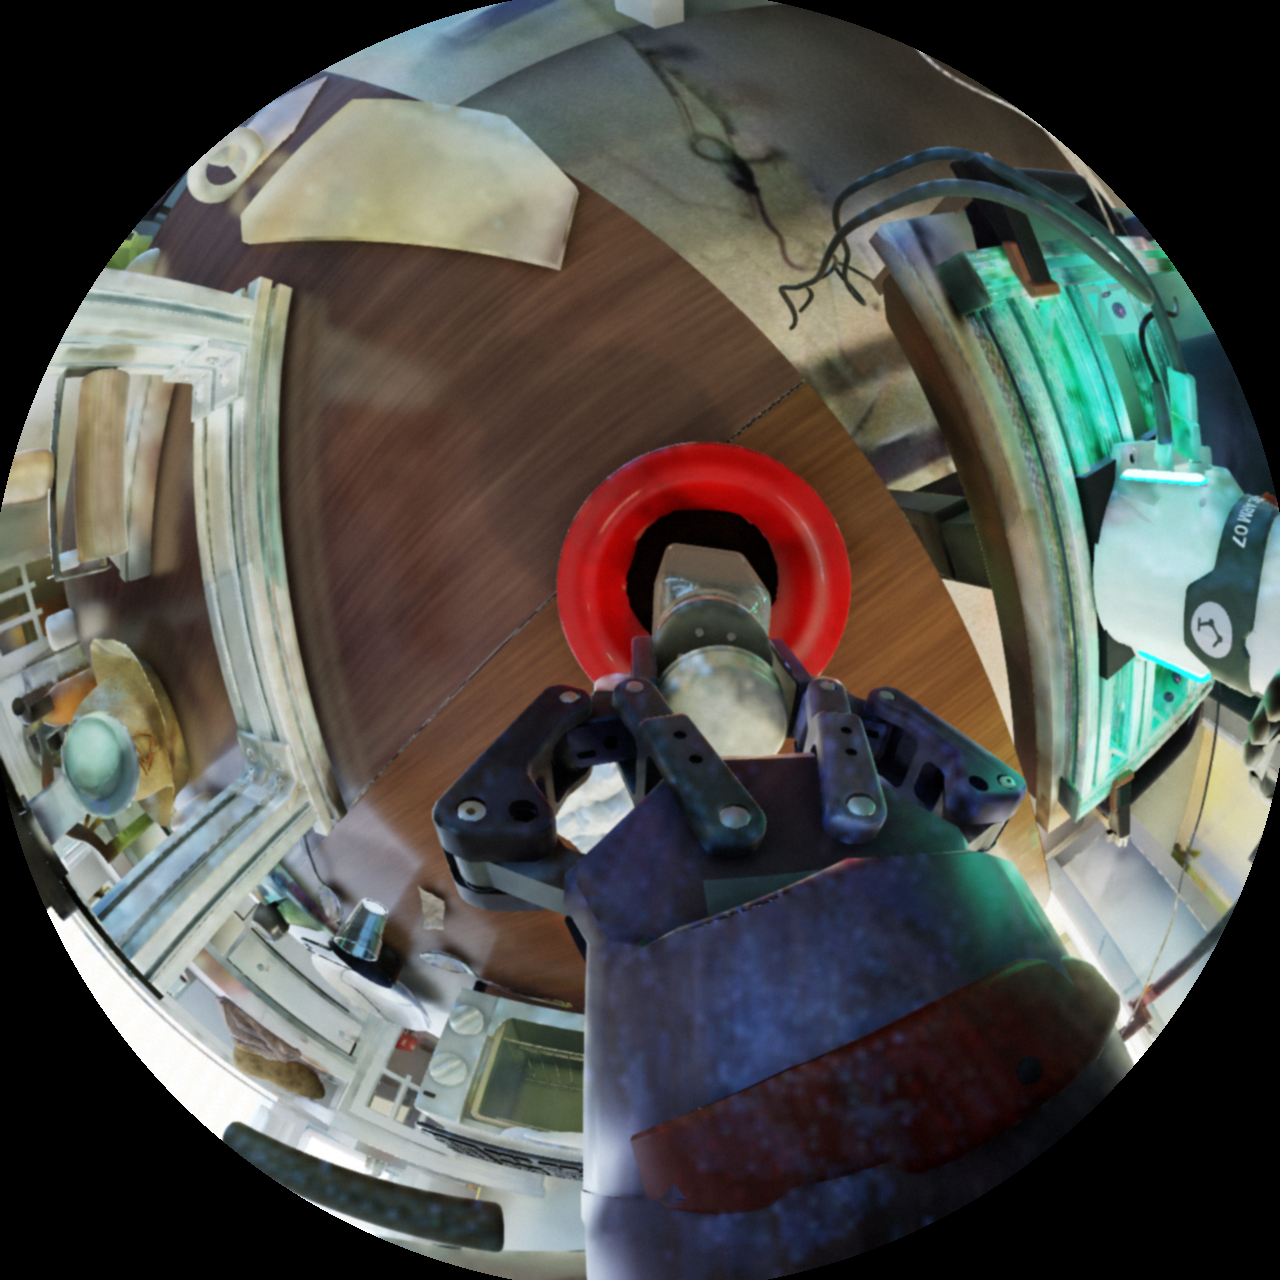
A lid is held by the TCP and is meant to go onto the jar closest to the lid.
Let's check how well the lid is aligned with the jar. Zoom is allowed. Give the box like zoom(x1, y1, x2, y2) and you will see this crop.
zoom(550, 540, 870, 860)
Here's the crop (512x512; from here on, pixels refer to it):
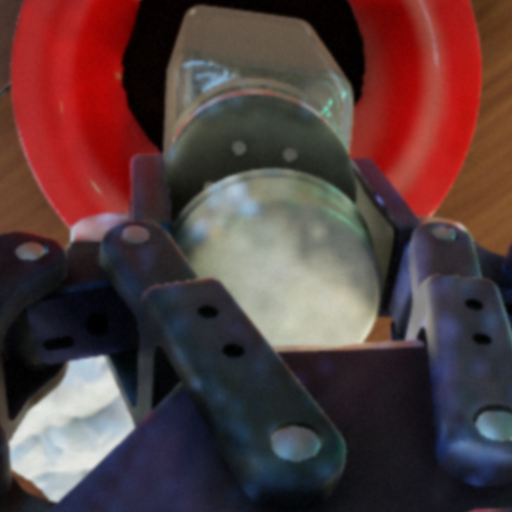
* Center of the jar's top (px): (260, 196)
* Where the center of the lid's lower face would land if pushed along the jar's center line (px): (268, 259)

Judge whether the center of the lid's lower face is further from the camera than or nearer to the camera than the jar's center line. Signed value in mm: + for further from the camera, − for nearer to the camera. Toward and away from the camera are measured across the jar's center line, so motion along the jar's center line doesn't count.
+15

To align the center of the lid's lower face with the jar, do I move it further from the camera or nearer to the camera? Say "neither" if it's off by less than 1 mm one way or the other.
Nearer
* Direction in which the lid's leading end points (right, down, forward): [-0.01, -0.41, 0.91]

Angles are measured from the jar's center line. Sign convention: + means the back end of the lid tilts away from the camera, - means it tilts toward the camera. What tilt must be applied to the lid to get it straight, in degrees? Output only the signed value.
-7

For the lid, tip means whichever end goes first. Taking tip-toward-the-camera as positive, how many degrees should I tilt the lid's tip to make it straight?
-7 degrees
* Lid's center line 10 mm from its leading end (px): (278, 297)

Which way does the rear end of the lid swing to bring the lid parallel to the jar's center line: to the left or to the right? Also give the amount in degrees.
Left, 4 deg
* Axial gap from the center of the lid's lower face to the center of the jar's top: 5 mm
